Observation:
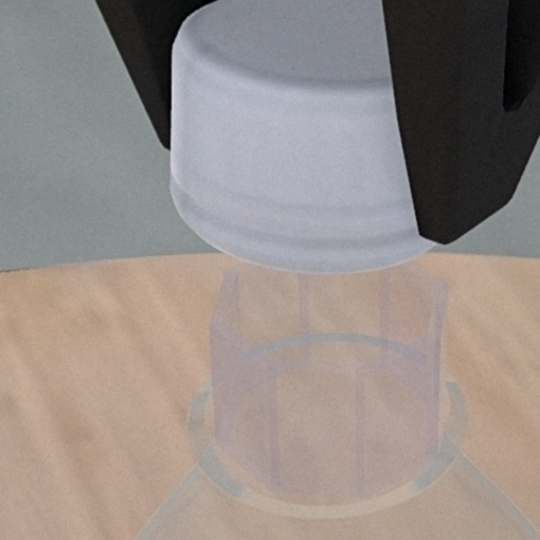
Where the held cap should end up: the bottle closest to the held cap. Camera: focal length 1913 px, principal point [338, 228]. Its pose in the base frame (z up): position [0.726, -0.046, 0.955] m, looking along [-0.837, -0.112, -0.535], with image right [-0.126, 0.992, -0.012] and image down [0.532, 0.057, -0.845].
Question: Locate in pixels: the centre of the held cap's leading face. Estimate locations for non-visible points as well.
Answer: [315, 213]
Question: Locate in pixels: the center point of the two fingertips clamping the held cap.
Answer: [332, 178]
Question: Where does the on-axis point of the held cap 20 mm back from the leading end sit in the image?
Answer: [326, 45]
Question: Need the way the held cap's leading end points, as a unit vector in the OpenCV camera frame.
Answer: [-0.06, 0.89, 0.45]
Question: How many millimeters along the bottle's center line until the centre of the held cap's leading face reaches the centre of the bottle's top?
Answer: 8 mm
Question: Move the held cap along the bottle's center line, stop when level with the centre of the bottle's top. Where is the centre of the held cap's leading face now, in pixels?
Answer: [317, 270]
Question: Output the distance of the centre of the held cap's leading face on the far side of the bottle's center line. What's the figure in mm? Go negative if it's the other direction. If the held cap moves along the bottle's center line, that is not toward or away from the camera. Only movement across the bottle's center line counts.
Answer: +7
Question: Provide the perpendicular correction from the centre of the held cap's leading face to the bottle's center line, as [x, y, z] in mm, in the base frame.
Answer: [6.5, 2.3, 0.0]
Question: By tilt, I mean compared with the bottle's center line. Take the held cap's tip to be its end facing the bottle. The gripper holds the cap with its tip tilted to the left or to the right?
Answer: The tip is tilted to the left.
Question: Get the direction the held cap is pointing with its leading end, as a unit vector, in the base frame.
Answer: [0.10, -0.06, -0.99]
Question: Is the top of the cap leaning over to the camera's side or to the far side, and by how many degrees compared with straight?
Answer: To the far side, 5 degrees.
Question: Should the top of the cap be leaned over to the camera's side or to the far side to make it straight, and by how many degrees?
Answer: To the camera's side, 5 degrees.
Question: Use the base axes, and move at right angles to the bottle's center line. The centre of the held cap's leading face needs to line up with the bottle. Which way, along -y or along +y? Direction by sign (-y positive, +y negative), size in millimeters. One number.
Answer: -2
